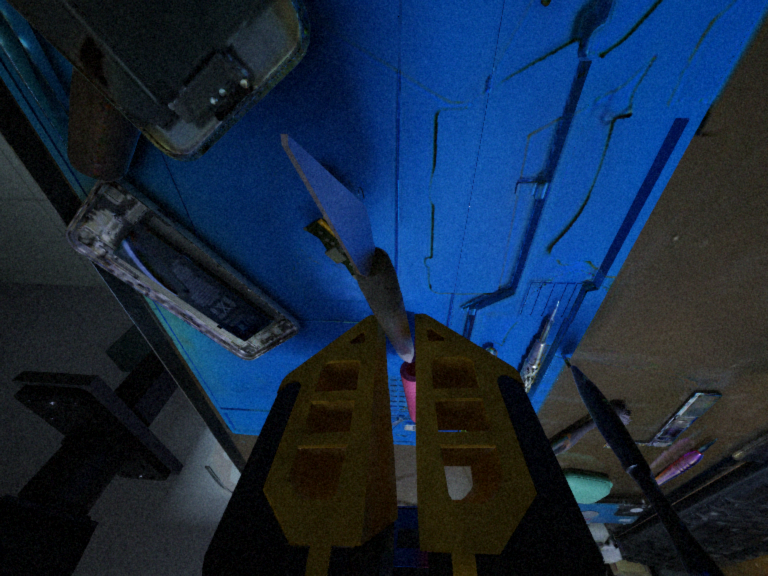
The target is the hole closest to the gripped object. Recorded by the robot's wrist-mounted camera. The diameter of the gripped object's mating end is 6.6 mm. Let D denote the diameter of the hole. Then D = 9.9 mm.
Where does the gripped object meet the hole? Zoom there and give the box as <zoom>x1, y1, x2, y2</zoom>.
<zoom>350, 310, 450, 410</zoom>
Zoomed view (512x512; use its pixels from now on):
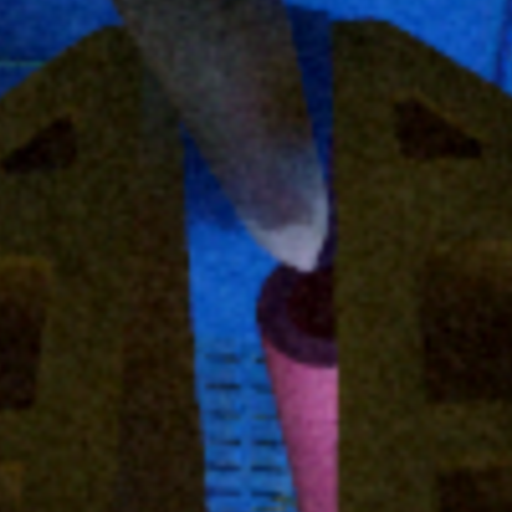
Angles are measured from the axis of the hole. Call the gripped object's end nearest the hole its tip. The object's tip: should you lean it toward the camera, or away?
toward
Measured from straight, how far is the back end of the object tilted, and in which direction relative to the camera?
32°, toward the camera
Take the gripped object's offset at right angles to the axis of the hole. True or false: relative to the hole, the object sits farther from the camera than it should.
True
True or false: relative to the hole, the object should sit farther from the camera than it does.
False
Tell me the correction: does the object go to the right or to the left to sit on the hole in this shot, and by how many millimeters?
To the right, 2.0 millimeters
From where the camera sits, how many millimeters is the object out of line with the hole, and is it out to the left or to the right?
2.0 mm, to the left
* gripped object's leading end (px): (305, 262)
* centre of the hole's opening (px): (331, 303)
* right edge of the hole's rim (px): (375, 296)
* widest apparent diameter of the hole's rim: 89 px
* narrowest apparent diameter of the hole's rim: 73 px
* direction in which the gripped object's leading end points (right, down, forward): [0.13, 0.36, 0.92]
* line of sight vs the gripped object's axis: 7°
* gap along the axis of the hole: 1.9 mm
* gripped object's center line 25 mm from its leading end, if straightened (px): (277, 105)
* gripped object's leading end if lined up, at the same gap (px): (329, 292)
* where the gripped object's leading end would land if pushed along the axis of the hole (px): (307, 272)
